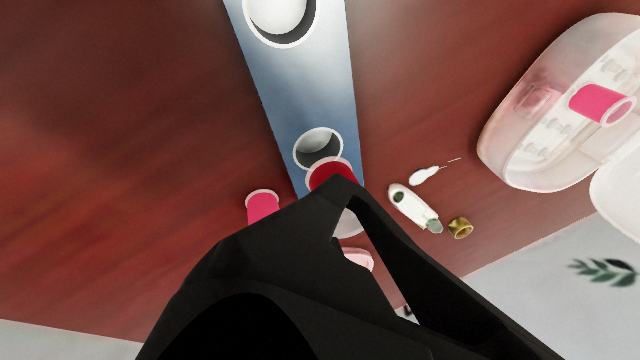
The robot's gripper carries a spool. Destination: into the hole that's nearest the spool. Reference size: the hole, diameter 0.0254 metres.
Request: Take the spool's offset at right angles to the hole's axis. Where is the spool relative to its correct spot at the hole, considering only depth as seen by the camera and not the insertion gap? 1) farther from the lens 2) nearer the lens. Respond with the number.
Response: 2
